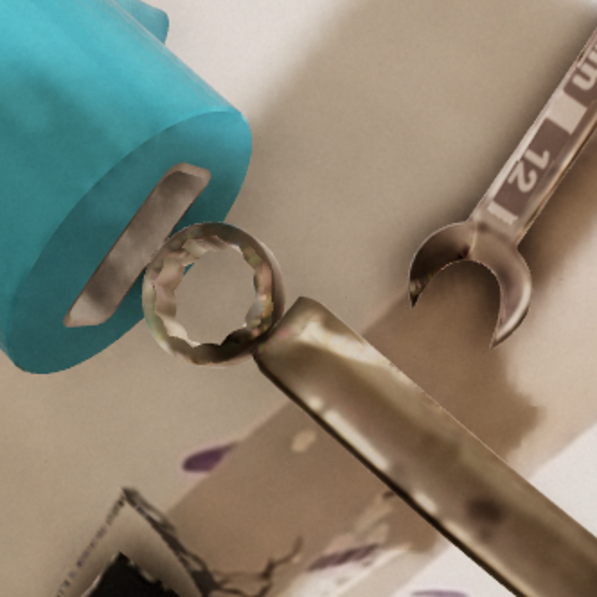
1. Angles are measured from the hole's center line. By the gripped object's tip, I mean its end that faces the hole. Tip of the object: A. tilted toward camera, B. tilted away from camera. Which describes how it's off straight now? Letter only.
B
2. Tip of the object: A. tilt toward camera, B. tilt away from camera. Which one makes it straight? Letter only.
A
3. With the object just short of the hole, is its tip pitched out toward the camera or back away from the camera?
Back away from the camera
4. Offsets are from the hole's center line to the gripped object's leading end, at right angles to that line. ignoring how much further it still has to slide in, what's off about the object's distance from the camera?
it's too far
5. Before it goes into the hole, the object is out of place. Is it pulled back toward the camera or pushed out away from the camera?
Pushed out
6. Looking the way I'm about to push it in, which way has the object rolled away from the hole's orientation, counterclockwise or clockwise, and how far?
Clockwise, 8°.
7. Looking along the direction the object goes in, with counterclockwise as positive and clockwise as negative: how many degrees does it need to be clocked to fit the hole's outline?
8°
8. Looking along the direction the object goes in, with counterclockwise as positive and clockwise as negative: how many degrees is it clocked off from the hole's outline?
-8°
